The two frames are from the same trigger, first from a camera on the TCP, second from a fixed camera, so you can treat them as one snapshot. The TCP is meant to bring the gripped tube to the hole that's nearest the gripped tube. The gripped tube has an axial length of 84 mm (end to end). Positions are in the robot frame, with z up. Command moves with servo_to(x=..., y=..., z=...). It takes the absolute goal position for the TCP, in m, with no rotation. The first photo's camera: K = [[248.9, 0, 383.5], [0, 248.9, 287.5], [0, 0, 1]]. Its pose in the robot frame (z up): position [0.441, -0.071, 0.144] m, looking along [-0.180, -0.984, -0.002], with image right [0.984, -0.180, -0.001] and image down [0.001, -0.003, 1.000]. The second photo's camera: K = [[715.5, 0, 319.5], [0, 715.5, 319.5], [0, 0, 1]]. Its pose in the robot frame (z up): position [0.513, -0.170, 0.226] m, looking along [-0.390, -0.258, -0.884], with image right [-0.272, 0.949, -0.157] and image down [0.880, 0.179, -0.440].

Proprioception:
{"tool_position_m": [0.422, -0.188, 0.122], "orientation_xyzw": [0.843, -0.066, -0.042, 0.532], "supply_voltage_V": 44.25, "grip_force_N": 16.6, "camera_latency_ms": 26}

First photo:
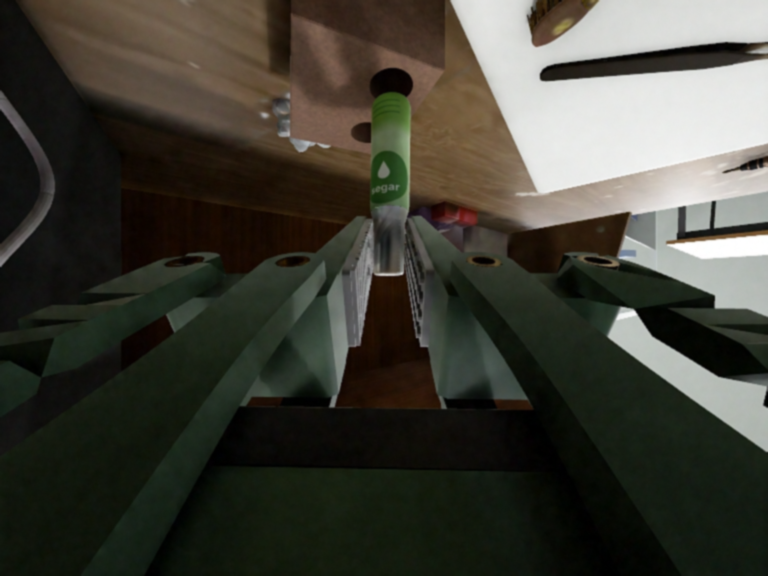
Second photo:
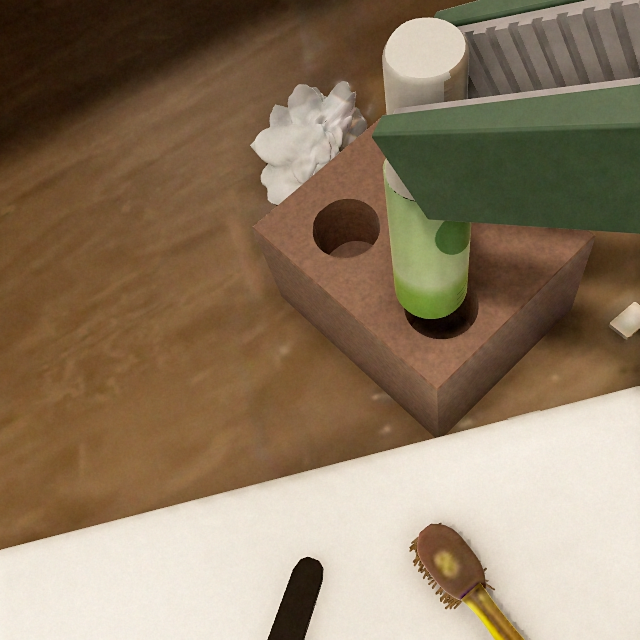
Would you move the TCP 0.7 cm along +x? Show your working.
Now at [0.422, -0.188, 0.122]
Move by [0.007, 0.000, 0.000]
x: 0.422 + 0.007 = 0.429
y: -0.188 + 0.000 = -0.188
z: 0.122 + 0.000 = 0.122
Answer: servo_to(x=0.429, y=-0.188, z=0.122)
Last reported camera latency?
26 ms
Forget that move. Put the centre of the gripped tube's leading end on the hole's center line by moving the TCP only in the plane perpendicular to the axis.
servo_to(x=0.422, y=-0.185, z=0.122)
